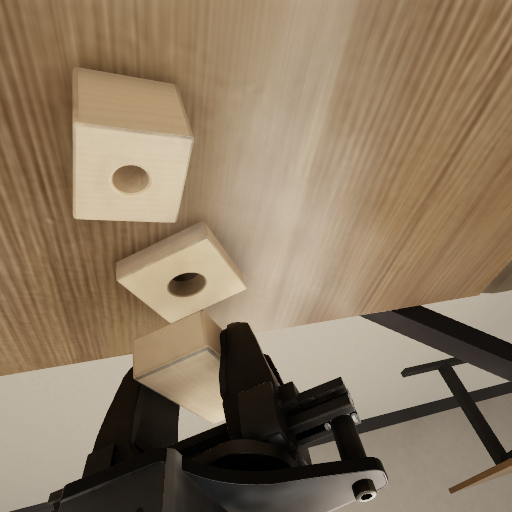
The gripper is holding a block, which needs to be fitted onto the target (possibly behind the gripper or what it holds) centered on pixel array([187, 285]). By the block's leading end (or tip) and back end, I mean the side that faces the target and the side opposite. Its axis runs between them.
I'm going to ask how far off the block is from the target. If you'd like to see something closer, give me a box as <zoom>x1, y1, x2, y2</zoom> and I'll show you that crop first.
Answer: <zoom>50, 190, 320, 460</zoom>
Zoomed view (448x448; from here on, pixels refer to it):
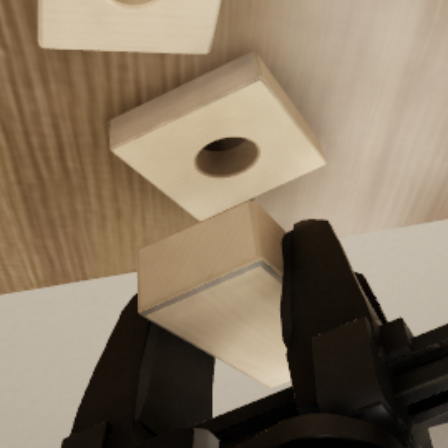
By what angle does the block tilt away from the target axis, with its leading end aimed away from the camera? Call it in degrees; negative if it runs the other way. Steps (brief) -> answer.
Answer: Leading end at [257, 276]
10 mm back along its center line: [263, 312]
If it were straight, that would be at [265, 313]
The difference has a component of 1.1 px closer to the camera
At about 1.75 px/mm, that's 1.1 / 1.75 = 0.6 mm
Its back end leans asin(0.6 / 10) = 3° that way, so its leading end points farther from the camera
=> 3
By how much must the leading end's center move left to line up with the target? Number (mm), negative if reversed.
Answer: 0.8
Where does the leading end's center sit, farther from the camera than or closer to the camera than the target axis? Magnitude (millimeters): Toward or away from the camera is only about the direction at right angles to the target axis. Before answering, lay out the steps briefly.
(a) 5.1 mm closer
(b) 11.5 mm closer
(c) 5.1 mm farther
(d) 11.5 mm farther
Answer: Leading end at [257, 276], target at [227, 157]
Gap along the axis ≈ 34.0 mm
Pushed straight on, it lands at [232, 167]
Its miss has a component of 10.9 px farther from the camera
Scale that way ≈ 2.15 px/mm
Offset = 10.9 / 2.15 = 5.1 mm
=> c
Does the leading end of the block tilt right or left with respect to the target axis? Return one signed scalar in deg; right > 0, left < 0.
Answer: 2
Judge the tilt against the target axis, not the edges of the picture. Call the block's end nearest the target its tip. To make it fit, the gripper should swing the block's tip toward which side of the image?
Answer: Left
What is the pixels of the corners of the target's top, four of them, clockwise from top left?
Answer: [106, 150], [262, 75], [329, 164], [199, 223]
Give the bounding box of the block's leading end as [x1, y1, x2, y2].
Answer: [133, 192, 353, 338]
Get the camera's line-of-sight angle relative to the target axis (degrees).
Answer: 53 deg
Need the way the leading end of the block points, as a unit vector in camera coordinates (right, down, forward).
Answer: [-0.24, -0.70, 0.67]
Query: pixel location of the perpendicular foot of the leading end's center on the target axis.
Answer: [251, 267]
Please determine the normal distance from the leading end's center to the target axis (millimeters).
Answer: 5.2 mm
